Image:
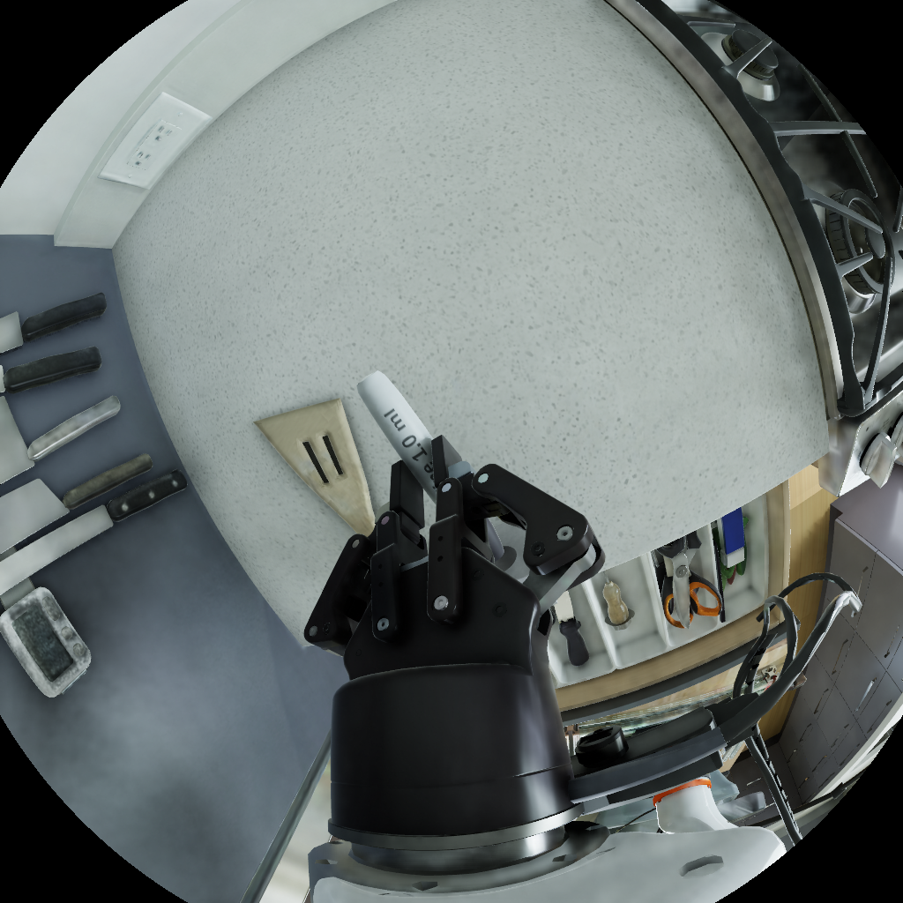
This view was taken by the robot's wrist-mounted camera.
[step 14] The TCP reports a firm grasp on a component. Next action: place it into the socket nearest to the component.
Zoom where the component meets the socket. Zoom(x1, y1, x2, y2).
zoom(440, 510, 540, 610)
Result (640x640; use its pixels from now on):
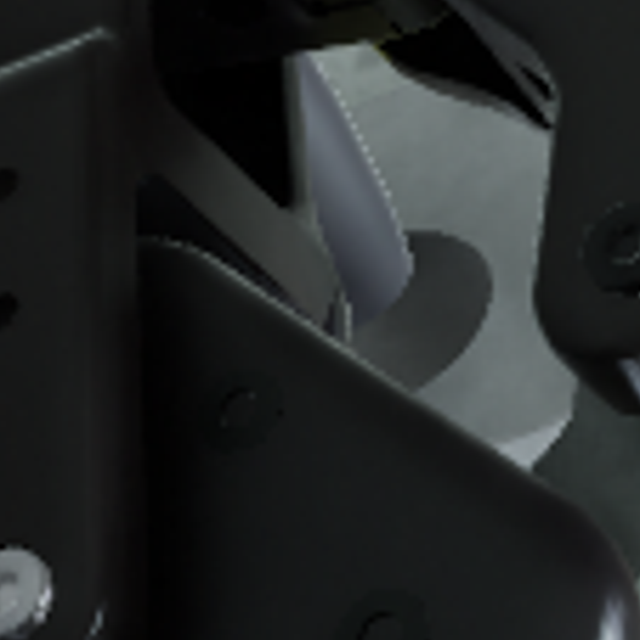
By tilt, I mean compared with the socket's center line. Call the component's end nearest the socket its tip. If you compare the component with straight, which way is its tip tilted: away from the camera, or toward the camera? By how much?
Toward the camera, 7 degrees
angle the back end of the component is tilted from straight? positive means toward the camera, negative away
-7°
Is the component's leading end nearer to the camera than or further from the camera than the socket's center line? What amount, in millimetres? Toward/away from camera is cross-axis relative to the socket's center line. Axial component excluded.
4 mm nearer
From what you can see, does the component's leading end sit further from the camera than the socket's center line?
No
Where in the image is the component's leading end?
[355, 292]
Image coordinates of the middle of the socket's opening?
[375, 321]
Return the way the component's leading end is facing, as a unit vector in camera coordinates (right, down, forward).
[0.54, 0.78, 0.31]
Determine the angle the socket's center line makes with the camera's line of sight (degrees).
47
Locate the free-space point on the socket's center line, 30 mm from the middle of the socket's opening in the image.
[250, 144]
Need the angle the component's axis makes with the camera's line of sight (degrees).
54
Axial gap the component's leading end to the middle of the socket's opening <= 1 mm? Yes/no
No
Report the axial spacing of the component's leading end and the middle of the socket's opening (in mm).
9
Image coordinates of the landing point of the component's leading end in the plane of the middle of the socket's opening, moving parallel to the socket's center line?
[391, 343]
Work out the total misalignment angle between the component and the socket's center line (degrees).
7
